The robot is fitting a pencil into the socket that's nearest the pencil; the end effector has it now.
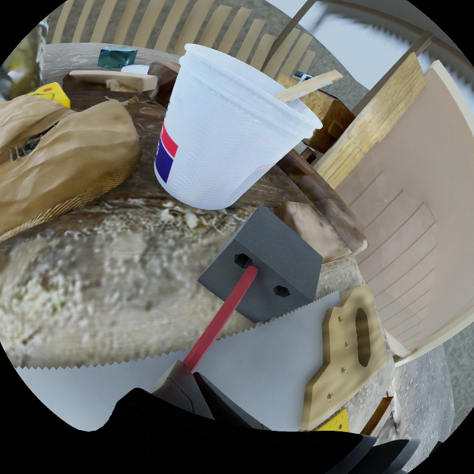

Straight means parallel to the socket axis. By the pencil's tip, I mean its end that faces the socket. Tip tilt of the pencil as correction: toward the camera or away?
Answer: As correction, the tip should be tilted 6.0° away from the camera.
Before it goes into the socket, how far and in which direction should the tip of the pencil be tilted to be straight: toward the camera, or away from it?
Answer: 6.0° away from the camera
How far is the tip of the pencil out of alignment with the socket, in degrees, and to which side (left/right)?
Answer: 2.6 degrees, right
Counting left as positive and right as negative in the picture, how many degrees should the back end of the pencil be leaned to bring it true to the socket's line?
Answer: -2.6°
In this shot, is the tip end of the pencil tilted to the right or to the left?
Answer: It's tilted to the right.
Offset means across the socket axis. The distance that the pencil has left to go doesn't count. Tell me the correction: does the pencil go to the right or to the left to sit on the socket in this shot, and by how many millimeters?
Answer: To the left, 6.6 millimeters
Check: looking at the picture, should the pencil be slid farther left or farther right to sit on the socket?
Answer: Farther left
